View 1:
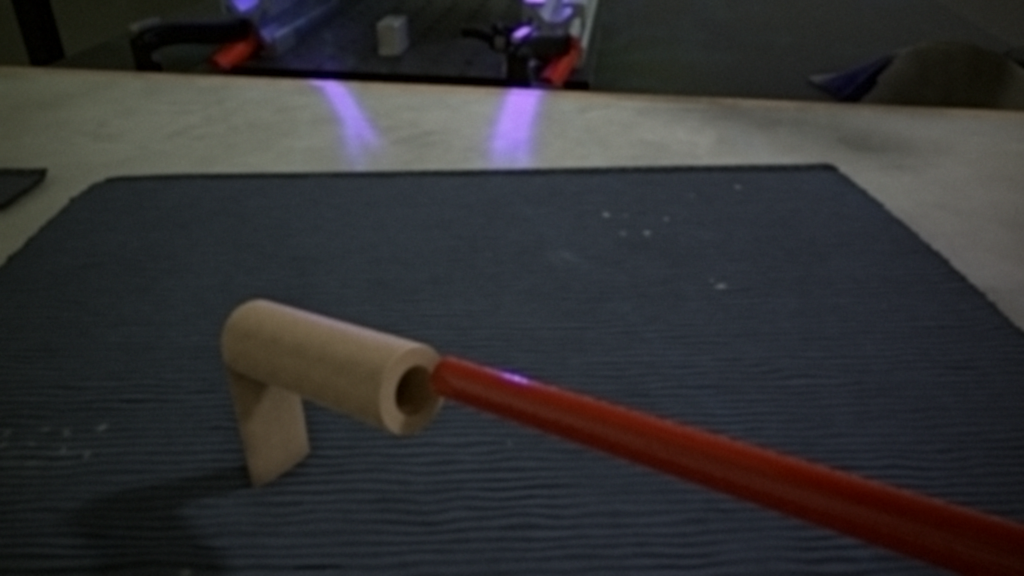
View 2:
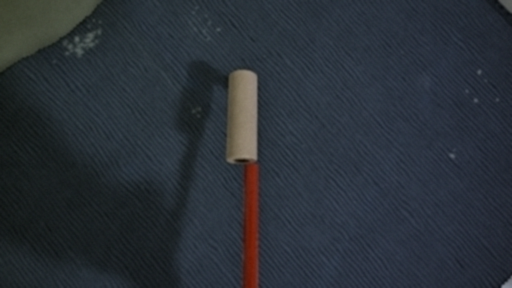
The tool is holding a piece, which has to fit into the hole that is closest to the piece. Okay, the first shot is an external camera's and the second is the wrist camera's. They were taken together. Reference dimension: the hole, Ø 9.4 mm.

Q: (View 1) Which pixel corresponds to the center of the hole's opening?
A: [414, 390]
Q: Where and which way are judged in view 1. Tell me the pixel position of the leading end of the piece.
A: [444, 376]
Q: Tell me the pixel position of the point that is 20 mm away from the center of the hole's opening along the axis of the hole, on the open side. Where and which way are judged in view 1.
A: [499, 419]
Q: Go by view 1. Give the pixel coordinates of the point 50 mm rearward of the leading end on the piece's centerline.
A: [699, 457]
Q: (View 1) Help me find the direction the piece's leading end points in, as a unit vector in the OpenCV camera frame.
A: [-0.77, -0.16, 0.62]
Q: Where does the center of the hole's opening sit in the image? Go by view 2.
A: [241, 160]
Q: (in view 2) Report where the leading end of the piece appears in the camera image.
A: [251, 165]
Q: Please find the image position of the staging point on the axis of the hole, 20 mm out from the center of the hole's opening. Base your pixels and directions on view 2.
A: [240, 198]
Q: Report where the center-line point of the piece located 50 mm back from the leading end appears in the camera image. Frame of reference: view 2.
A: [250, 265]
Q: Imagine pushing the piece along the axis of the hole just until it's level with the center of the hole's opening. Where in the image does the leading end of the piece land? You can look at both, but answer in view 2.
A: [251, 160]
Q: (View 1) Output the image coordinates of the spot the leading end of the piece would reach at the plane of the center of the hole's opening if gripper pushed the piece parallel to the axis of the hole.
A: [434, 373]
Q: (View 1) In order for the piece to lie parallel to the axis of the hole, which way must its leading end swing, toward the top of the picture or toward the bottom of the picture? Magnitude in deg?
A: Down, 0.3 deg
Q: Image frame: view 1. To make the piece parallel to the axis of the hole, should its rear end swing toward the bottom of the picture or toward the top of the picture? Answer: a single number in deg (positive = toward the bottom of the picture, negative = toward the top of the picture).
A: -0.3
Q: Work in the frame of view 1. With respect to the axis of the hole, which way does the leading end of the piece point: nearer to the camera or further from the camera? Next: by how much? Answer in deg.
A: Nearer, 0.4 deg
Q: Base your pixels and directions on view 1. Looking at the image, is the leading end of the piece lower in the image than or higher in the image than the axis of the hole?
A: Higher
